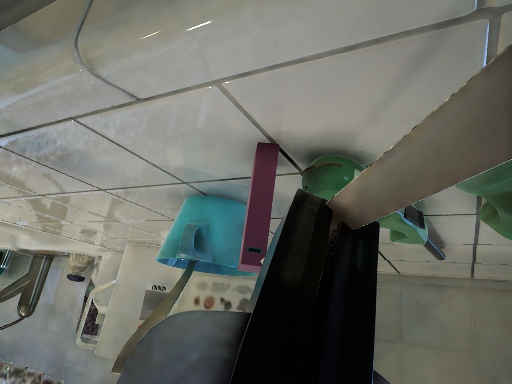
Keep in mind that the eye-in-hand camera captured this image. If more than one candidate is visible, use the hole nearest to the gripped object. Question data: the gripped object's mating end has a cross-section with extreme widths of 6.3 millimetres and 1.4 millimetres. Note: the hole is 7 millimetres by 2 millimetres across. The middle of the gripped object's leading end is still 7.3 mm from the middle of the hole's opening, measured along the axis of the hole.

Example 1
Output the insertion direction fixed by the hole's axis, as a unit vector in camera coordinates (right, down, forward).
[-0.10, 0.31, 0.94]
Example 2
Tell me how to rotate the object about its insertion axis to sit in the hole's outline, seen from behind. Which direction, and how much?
Counterclockwise, 40.0 degrees
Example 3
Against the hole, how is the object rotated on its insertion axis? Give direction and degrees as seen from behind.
Clockwise 40.0°
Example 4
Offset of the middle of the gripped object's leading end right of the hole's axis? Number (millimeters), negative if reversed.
5
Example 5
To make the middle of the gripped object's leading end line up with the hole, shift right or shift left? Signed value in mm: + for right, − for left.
-5
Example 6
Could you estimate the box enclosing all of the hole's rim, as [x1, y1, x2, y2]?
[248, 247, 260, 253]
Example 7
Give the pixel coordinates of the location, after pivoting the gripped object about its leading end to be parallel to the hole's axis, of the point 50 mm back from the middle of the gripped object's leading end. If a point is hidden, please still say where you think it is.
(279, 249)
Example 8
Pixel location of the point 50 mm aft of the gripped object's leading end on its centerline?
(276, 257)
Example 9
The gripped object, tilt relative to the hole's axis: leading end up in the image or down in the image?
Up
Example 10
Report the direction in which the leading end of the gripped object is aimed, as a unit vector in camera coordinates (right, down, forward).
[-0.07, 0.26, 0.96]
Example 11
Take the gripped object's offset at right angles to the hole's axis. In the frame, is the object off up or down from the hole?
down
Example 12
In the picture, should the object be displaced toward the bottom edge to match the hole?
No
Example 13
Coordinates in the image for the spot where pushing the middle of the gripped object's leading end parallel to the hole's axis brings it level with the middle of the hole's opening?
(263, 266)
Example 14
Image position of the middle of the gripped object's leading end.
(264, 264)
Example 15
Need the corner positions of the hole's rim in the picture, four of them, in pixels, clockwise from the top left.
(248, 247), (260, 249), (260, 253), (248, 251)
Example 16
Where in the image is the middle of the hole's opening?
(254, 250)
